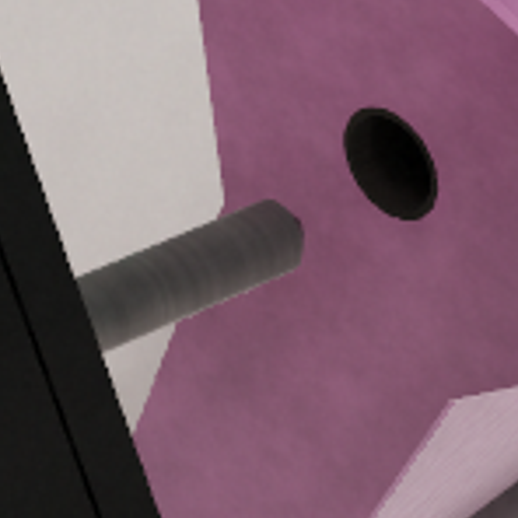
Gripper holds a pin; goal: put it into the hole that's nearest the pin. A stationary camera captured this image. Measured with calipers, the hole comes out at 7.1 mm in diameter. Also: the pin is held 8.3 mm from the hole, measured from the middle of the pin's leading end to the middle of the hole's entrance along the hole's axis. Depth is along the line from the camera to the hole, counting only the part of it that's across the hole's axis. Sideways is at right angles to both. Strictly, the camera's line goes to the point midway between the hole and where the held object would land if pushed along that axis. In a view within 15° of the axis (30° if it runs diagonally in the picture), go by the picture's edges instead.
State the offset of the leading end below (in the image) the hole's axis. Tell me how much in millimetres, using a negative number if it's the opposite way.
0.2

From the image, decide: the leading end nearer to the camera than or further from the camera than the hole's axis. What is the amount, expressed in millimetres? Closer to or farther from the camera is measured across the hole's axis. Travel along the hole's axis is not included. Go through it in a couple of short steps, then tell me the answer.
Leading end at (292, 228), hole at (390, 164)
Gap along the axis ≈ 8.3 mm
Pushed straight in, it lands at (378, 175)
Its miss has a component of 16.4 px further from the camera
Scale that way ≈ 9.43 px/mm
Offset = 16.4 / 9.43 = 1.7 mm
Answer: Further, 1.7 mm

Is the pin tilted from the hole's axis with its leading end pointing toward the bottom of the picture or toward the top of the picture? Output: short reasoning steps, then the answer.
Leading end at (292, 228)
10 mm back along its center line: (174, 279)
If it were straight, that would be at (183, 297)
The difference has a component of 19.9 px toward the top of the picture
At about 15.98 px/mm, that's 19.9 / 15.98 = 1.2 mm
Its tail end leans asin(1.2 / 10) = 7° that way, so its leading end points toward the bottom of the picture
Answer: Down
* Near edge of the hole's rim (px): (419, 146)
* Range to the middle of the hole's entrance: 17.7 cm
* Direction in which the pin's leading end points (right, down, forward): [0.77, -0.32, 0.55]
